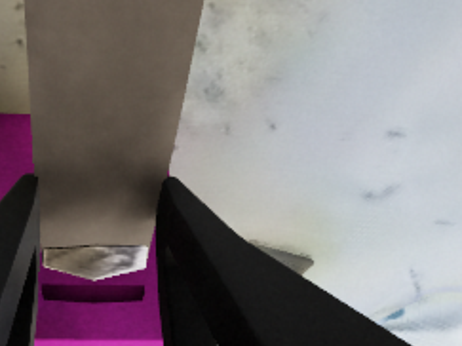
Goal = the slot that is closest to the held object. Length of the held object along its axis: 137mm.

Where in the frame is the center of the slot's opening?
(93, 294)
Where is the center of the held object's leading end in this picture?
(93, 276)
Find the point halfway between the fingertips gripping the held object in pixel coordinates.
(99, 200)
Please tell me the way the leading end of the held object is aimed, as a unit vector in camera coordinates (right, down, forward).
[-0.09, 0.51, 0.86]
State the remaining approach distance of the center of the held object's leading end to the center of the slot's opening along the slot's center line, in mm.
14.0 mm
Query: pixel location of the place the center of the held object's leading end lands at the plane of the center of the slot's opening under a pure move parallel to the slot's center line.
(91, 302)
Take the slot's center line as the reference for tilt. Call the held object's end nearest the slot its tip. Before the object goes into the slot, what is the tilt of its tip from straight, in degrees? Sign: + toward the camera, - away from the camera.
-3°
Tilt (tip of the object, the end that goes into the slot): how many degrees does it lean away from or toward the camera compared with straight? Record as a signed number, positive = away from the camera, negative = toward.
3°
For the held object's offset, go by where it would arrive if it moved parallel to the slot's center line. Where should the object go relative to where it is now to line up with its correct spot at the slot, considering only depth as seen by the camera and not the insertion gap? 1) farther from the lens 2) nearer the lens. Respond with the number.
1
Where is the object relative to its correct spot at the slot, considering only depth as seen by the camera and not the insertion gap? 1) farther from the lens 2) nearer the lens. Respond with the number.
2
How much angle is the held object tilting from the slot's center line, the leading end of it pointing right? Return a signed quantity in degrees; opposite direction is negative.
1
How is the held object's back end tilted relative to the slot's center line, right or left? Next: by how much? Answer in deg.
1° left
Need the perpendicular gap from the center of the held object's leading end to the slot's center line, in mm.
2.7
